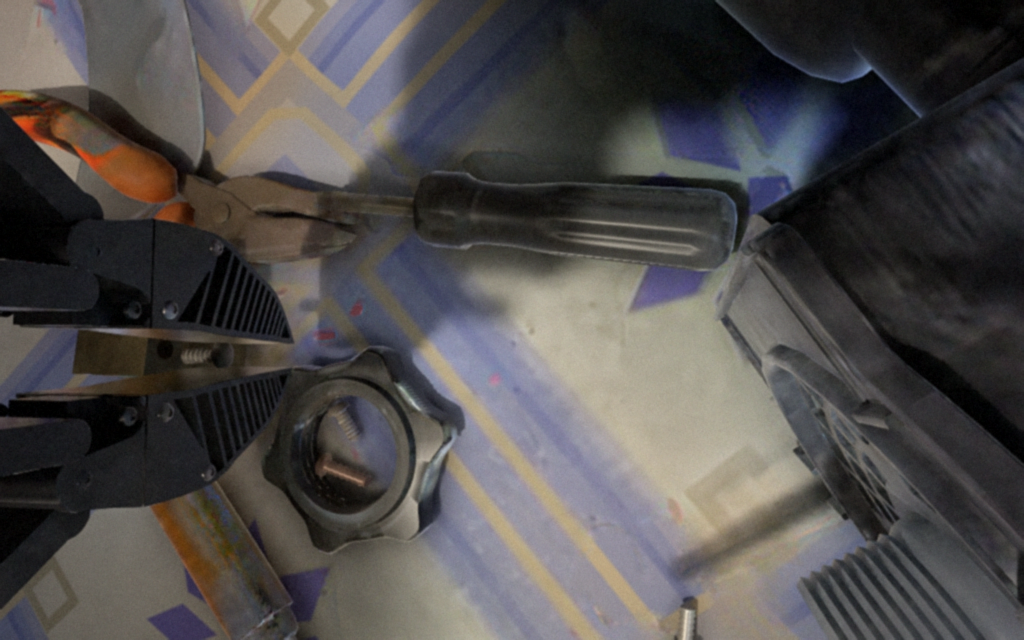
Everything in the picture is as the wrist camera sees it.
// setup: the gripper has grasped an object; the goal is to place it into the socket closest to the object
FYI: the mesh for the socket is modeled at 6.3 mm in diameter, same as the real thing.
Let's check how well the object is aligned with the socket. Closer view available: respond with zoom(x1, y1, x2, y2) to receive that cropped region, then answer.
zoom(90, 260, 240, 410)
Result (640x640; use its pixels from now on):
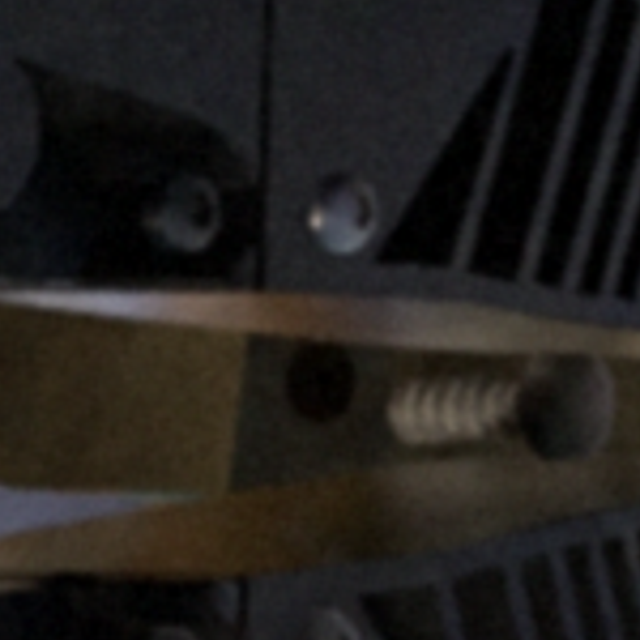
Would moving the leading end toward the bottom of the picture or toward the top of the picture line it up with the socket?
up
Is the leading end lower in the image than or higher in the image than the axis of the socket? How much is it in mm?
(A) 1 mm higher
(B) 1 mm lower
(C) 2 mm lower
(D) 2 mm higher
C
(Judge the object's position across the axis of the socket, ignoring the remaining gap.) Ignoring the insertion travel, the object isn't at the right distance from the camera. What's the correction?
Move it farther from the camera.
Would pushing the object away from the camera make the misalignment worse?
No
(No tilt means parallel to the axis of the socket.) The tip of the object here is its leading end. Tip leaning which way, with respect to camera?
Toward the camera.
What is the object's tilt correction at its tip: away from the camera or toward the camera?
The tip needs 5° away from the camera.
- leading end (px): x=389, y=412
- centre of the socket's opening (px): x=321, y=381
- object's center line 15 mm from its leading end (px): x=577, y=403
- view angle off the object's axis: 50°
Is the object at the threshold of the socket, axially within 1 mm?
no
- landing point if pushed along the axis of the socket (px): x=263, y=409
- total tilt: 6°
